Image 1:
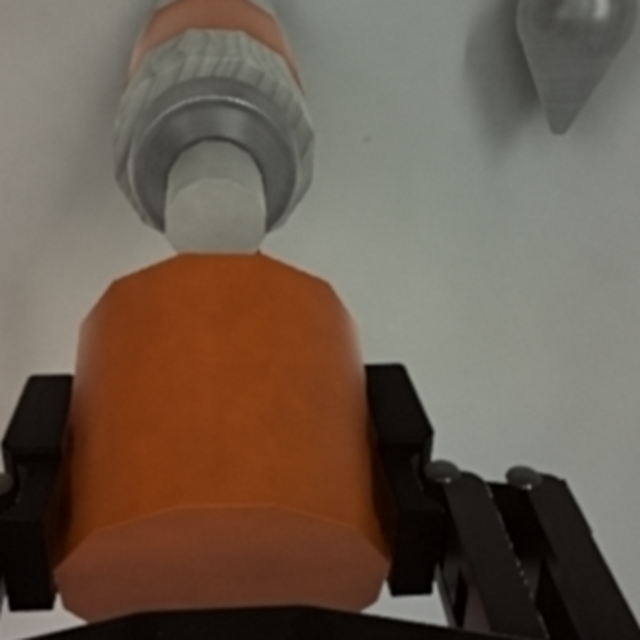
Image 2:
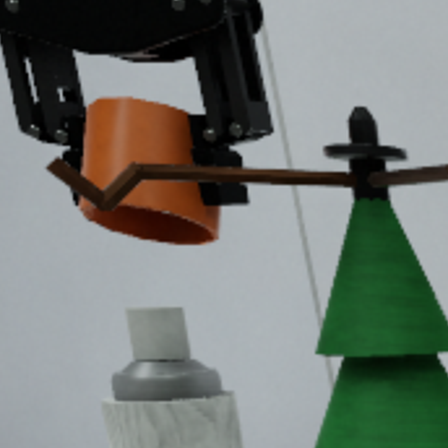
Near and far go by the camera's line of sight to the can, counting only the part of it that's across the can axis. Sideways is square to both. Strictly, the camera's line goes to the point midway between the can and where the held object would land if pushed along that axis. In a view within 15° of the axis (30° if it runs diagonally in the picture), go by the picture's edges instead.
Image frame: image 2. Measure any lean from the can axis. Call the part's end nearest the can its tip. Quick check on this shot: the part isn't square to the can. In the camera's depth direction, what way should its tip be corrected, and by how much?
Away from the camera, 15°
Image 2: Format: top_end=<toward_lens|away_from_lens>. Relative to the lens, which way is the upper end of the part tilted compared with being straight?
top_end=away_from_lens
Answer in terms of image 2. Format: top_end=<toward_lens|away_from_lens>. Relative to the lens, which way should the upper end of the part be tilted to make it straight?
top_end=toward_lens
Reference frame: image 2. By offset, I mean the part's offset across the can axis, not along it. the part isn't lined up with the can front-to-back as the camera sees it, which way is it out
back, away from the camera
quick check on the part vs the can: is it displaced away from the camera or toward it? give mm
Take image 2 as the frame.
away from the camera, 5.6 mm
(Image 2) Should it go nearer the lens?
Yes
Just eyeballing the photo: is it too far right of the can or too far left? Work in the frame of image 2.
It's too far right.
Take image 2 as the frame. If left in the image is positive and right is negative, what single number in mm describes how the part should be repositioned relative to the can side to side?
+3.7 mm
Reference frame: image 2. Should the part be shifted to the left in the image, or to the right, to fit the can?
It should be shifted to the left.
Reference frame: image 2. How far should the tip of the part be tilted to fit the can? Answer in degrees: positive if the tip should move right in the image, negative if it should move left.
+11°
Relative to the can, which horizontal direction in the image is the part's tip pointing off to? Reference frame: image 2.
Left
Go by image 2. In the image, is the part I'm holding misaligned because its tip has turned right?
No
